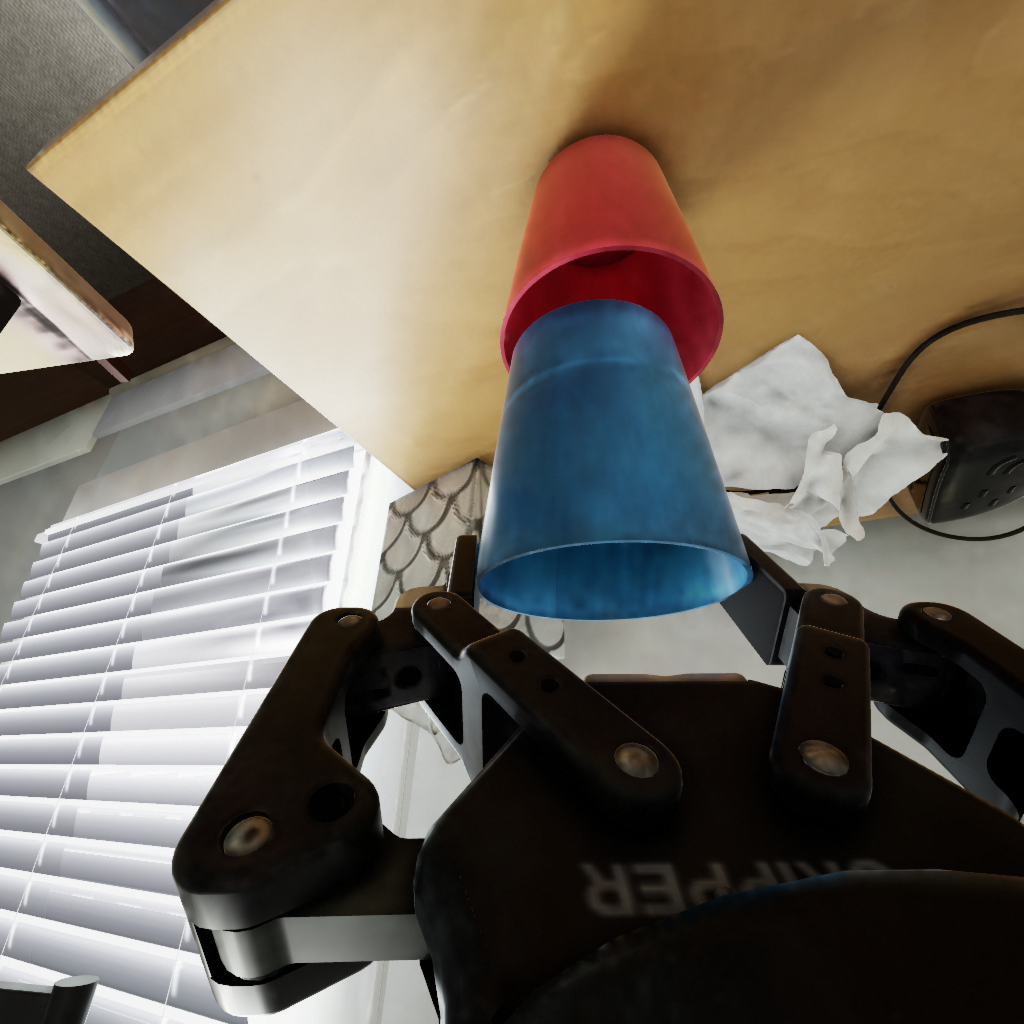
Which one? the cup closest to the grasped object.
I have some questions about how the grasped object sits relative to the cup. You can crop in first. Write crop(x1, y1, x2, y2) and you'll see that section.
crop(370, 150, 900, 680)
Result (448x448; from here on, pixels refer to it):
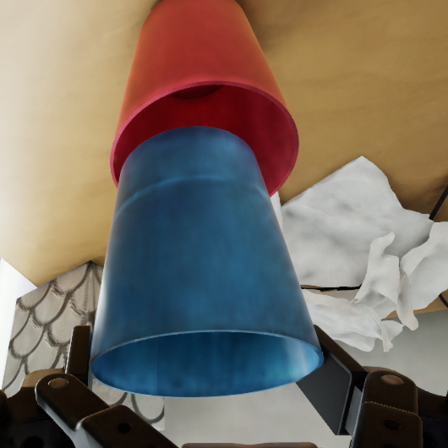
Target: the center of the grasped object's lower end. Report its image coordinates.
(187, 178)
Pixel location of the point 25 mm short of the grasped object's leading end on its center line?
(190, 228)
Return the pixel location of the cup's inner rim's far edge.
(203, 222)
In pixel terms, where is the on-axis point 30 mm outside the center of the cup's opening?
(205, 222)
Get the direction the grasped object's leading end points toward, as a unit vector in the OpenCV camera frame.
[0.01, -0.91, 0.42]
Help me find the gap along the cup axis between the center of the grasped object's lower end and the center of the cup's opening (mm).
4.8
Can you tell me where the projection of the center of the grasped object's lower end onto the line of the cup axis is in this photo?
(202, 174)
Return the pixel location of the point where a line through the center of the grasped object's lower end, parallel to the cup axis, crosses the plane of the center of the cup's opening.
(186, 170)
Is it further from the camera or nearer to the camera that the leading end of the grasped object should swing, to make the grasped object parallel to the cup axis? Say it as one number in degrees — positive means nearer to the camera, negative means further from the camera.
-4
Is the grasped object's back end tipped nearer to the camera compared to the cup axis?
no
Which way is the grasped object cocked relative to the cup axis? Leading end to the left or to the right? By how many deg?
1° left
